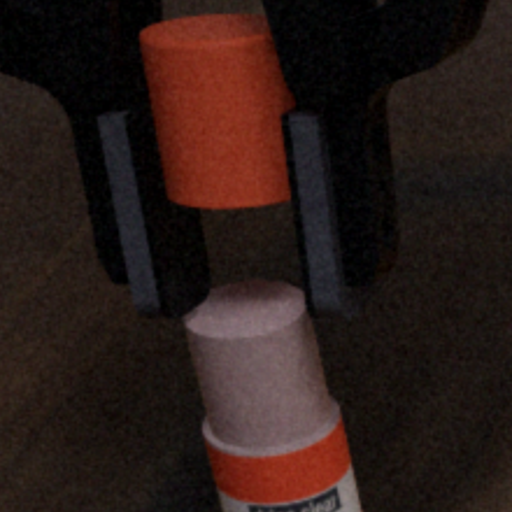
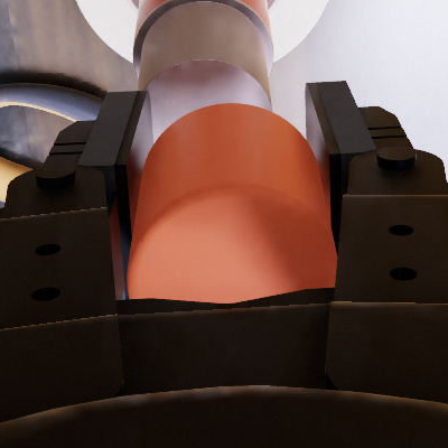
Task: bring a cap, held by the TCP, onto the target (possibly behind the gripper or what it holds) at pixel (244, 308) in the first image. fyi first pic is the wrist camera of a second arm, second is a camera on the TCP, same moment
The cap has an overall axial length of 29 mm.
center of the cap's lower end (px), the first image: [242, 189]
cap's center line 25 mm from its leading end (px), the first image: [218, 47]
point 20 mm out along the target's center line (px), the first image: [221, 209]
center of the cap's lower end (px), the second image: [231, 186]
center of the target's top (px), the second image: [204, 121]
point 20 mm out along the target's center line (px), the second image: [204, 187]
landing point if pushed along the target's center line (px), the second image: [227, 110]
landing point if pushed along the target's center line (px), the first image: [268, 303]

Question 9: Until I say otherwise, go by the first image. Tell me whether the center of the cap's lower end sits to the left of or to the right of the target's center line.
right

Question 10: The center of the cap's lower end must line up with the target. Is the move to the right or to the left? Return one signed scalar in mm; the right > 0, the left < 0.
-5

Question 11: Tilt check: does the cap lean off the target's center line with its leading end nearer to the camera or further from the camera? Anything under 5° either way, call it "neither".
nearer

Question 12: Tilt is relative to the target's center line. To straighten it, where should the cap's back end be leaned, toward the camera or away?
It should be leaned toward the camera.

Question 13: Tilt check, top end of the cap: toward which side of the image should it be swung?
Left

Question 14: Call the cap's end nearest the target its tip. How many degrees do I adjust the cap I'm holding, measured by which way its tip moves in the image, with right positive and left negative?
3°

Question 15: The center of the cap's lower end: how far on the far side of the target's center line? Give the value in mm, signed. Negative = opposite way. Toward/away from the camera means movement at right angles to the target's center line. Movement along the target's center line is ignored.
0

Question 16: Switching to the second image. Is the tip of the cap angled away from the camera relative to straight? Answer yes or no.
yes

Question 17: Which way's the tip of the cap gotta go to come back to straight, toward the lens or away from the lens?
Toward
